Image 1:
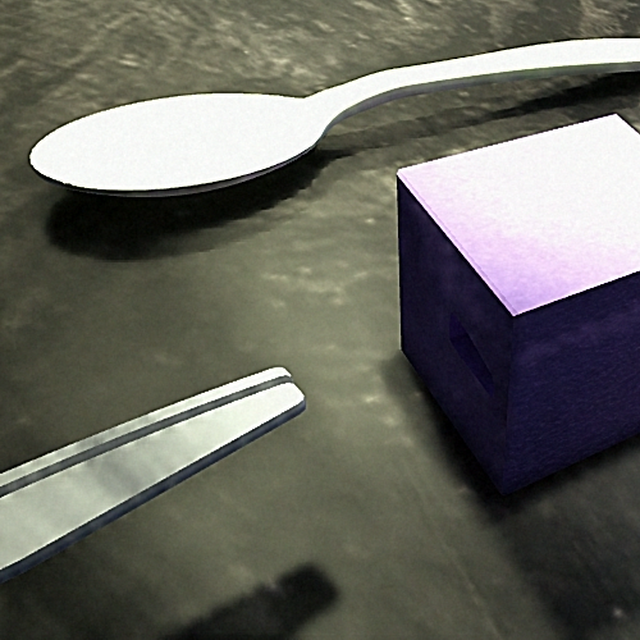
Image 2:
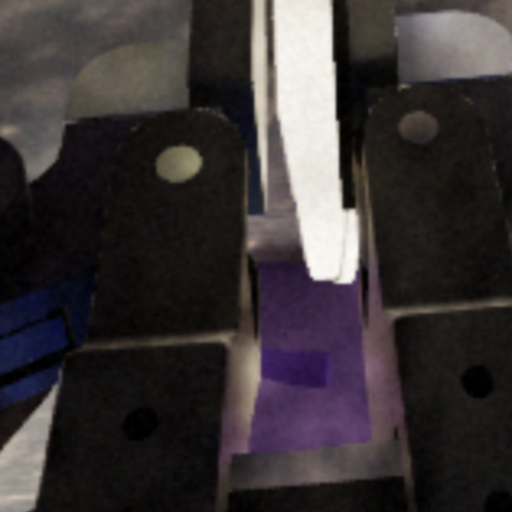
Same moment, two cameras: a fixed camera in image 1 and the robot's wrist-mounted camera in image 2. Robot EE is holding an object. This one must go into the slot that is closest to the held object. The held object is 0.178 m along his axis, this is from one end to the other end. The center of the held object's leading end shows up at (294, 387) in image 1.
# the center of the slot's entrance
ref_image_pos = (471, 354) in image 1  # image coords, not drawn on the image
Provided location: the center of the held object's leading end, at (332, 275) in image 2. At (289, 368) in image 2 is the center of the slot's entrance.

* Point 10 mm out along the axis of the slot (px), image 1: (405, 378)
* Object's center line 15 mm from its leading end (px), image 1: (179, 440)
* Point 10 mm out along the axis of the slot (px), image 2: (295, 326)
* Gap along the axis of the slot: 23.6 mm
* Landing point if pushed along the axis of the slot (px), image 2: (315, 377)
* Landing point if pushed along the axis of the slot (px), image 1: (458, 328)
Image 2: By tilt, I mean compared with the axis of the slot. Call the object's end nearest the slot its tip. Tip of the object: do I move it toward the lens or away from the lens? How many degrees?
Toward the lens, 2°
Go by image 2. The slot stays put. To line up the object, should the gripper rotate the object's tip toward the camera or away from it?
Rotate the tip 2° toward the camera.
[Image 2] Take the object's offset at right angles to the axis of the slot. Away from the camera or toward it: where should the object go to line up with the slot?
Away from it
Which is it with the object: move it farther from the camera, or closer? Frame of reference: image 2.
Move it farther from the camera, 0.9 mm.
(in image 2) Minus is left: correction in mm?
-4.3 mm
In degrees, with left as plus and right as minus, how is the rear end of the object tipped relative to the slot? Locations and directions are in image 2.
+8°
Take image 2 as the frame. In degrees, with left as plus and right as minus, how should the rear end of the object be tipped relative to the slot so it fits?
-8°
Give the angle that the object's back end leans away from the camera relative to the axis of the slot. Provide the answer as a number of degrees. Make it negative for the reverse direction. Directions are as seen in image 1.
-6
